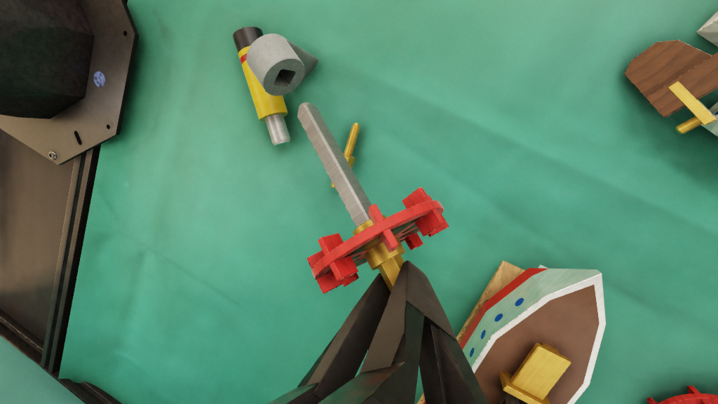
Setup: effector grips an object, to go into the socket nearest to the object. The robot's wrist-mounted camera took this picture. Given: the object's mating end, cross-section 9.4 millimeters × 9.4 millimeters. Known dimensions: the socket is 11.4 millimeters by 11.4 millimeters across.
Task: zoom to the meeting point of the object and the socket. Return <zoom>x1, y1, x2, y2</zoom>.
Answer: <zoom>240, 50, 370, 180</zoom>
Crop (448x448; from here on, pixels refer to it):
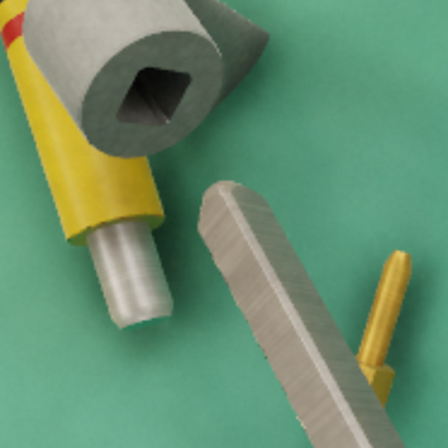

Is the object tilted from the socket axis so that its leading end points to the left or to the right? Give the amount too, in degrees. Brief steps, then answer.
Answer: Leading end at x=220, y=194
30 mm back along its center line: x=300, y=339
If it were straight, that would be at x=318, y=335
The difference has a component of 17.4 px to the left
At about 6.43 px/mm, that's 17.4 / 6.43 = 2.7 mm
Its tail end leans asin(2.7 / 30) = 5° that way, so its leading end points to the right
Answer: right, 5°

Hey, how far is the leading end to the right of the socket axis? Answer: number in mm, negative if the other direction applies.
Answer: -0.1

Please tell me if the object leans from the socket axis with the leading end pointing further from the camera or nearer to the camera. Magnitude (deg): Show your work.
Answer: If it were straight, the object would be seen about 57° from end-on
It's seen about 53° from end-on
Its tail end leans 57 - 53 = 4° nearer to the camera, so its leading end points further from the camera
Answer: further, 4°
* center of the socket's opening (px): x=154, y=97
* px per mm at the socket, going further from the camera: 4.0
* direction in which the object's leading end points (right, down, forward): [-0.46, -0.84, 0.29]
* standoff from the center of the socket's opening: 23.2 mm
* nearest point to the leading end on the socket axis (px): x=224, y=198
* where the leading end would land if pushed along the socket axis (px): x=149, y=92
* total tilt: 7°
